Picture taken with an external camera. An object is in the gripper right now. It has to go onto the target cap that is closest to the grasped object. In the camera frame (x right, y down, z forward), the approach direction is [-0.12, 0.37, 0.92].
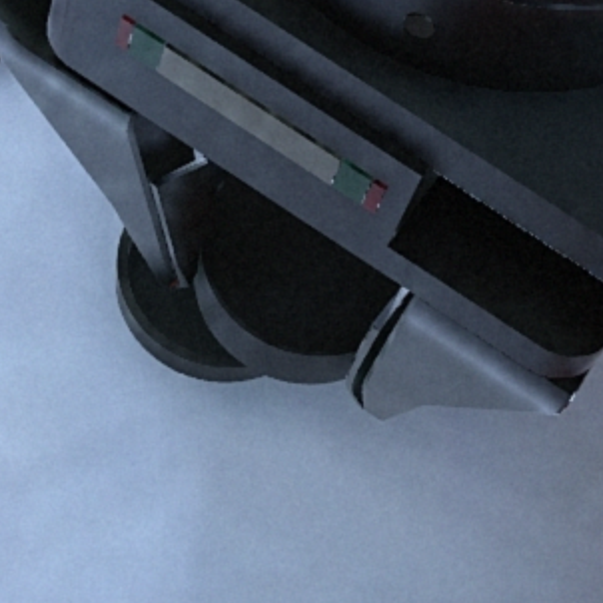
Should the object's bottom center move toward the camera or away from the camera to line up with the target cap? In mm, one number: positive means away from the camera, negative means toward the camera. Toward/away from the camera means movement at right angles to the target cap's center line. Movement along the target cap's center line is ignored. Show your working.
Bottom at [305, 279], target cap at [227, 262]
Gap along the axis ≈ 6.5 mm
Pushed straight on, it lands at [300, 295]
Its miss has a component of 13.4 px toward the camera
Scale that way ≈ 6.51 px/mm
Offset = 13.4 / 6.51 = 2.1 mm
Answer: 2.1
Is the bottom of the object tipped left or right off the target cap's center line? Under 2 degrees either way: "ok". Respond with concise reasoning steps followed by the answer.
Bottom at [305, 279]
10 mm back along its center line: [314, 253]
If it were straight, that would be at [313, 252]
The difference has a component of 0.7 px right
At about 7.35 px/mm, that's 0.7 / 7.35 = 0.1 mm
Its top leans asin(0.1 / 10) = 1° that way, so its bottom points left
Answer: ok
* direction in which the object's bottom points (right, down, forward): [-0.12, 0.36, 0.92]
